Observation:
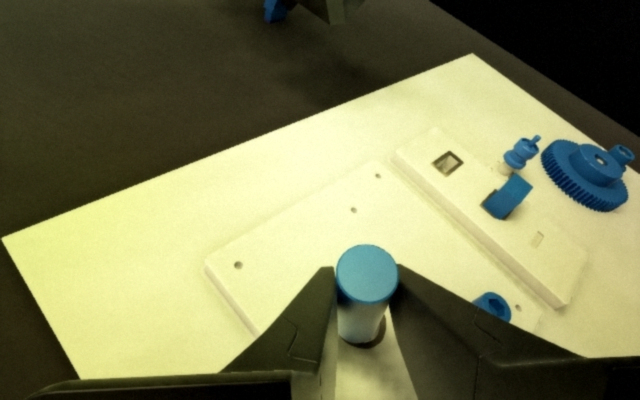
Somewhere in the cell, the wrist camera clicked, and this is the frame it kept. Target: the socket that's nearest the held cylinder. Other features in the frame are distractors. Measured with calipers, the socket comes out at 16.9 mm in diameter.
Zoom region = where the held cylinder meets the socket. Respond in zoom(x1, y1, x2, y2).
zoom(270, 180, 490, 400)
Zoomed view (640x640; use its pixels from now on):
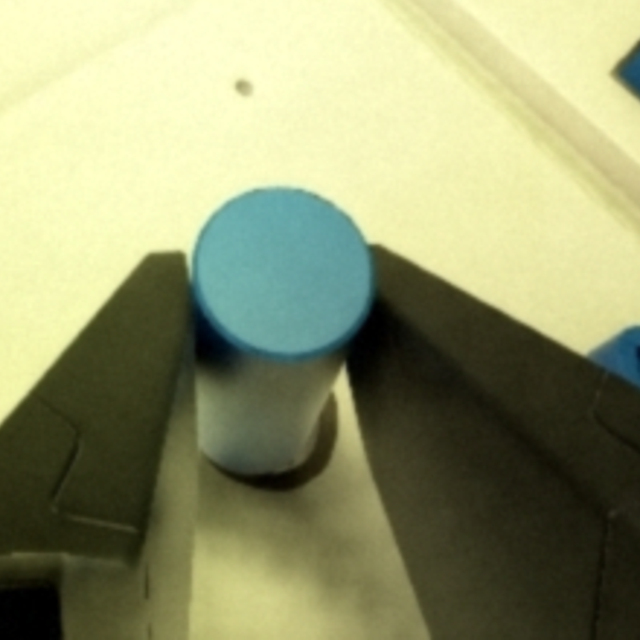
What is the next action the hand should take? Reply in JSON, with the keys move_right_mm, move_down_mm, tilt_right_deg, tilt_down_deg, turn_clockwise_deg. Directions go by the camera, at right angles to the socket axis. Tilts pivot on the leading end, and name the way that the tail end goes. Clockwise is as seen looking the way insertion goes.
{"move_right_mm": 3.4, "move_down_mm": -2.0, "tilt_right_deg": 18, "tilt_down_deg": -6, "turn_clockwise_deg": 0}
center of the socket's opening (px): x=262, y=405
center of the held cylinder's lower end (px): x=249, y=408
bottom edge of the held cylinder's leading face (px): x=252, y=475
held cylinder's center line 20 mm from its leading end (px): x=260, y=363
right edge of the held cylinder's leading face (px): x=312, y=410
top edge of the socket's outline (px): x=258, y=342
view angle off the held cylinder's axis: 14 degrees
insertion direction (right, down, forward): [-0.29, 0.59, 0.75]
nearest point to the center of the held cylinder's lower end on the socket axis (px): x=272, y=395
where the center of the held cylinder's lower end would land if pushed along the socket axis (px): x=239, y=418
